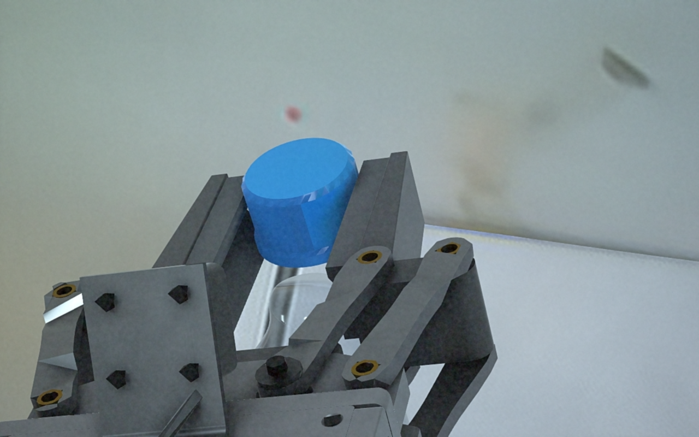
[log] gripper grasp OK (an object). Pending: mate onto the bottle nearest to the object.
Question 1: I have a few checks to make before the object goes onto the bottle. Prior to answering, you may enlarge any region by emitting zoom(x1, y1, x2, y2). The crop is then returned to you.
zoom(150, 110, 410, 370)
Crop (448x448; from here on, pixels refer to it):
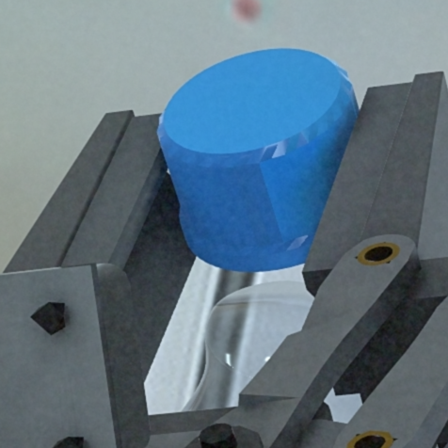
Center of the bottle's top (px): (285, 329)
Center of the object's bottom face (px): (284, 208)
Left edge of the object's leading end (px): (184, 228)
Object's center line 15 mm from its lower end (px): (260, 131)
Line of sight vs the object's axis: 56.5°
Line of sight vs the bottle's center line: 51.5°
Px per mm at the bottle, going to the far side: 3.8
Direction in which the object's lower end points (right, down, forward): [0.24, 0.80, 0.55]
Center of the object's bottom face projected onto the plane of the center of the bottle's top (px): (283, 331)

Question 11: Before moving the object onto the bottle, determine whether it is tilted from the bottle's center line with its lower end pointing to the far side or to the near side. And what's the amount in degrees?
1.5° to the near side

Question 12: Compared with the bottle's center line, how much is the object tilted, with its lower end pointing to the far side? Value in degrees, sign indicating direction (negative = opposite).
-1.5

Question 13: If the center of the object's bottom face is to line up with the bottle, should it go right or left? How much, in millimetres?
0 mm

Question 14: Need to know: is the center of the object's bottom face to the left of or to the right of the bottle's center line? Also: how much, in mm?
0 mm

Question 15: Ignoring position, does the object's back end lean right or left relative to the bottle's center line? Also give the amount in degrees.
14.8° left

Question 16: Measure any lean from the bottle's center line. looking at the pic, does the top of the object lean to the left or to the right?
left

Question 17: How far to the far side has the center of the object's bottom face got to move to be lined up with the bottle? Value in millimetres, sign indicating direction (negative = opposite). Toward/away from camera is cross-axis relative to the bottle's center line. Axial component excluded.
0
